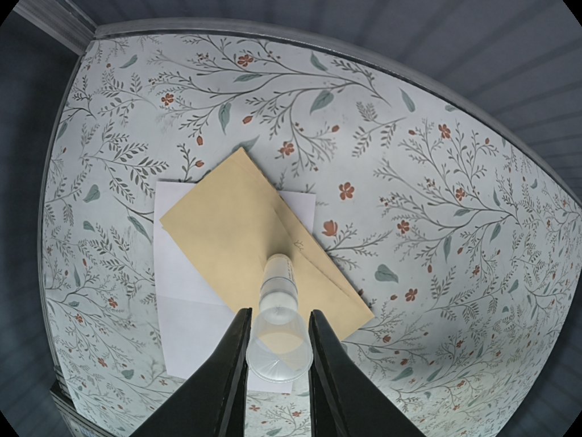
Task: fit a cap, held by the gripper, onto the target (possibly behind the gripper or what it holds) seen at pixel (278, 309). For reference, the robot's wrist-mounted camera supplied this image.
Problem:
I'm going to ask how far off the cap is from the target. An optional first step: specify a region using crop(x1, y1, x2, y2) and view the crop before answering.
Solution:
crop(210, 260, 350, 400)
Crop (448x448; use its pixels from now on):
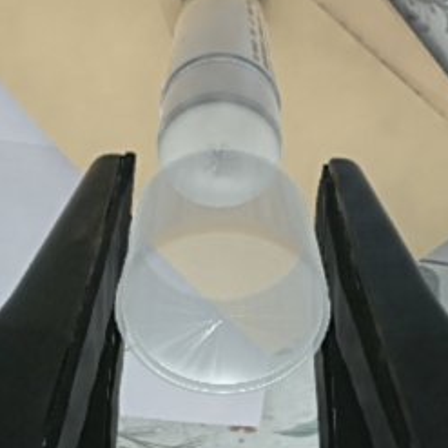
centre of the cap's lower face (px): x=221, y=228
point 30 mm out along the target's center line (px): x=219, y=249
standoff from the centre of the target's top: 27.3 mm
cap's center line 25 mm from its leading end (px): x=222, y=317
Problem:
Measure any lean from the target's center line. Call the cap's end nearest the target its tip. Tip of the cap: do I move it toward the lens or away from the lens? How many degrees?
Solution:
Toward the lens, 5.6°
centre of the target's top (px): x=219, y=159
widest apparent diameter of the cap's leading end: 178 px
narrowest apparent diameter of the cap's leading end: 154 px
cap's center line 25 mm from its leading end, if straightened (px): x=222, y=333
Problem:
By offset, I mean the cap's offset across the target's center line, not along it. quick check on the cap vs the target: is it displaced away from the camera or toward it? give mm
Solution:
toward the camera, 2.1 mm
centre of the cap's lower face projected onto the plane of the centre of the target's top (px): x=222, y=149
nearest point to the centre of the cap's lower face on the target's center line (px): x=219, y=239
